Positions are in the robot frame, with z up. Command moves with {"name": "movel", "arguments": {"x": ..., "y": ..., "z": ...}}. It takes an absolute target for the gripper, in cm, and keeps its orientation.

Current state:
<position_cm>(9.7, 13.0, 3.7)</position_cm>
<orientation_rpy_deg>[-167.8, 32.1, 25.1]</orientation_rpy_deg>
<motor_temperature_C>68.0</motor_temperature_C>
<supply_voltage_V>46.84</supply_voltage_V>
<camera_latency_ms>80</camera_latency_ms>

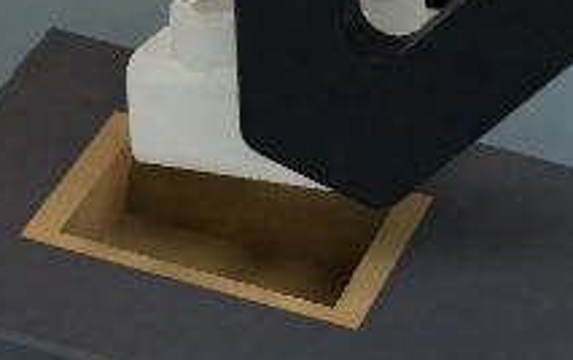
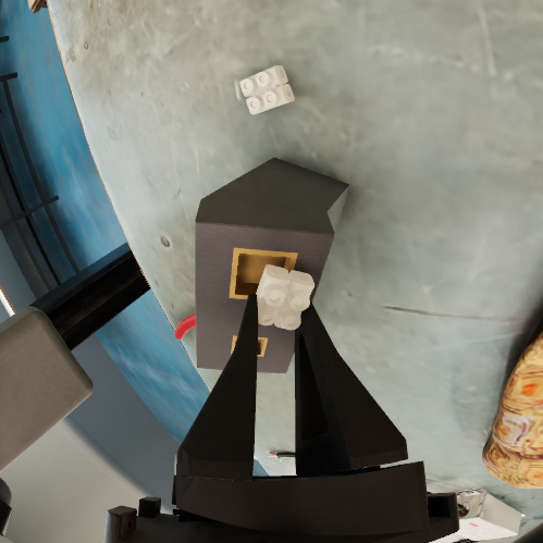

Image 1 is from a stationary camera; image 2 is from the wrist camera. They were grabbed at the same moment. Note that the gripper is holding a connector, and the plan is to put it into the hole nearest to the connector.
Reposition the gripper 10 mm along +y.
{"name": "movel", "arguments": {"x": 9.7, "y": 14.0, "z": 3.7}}
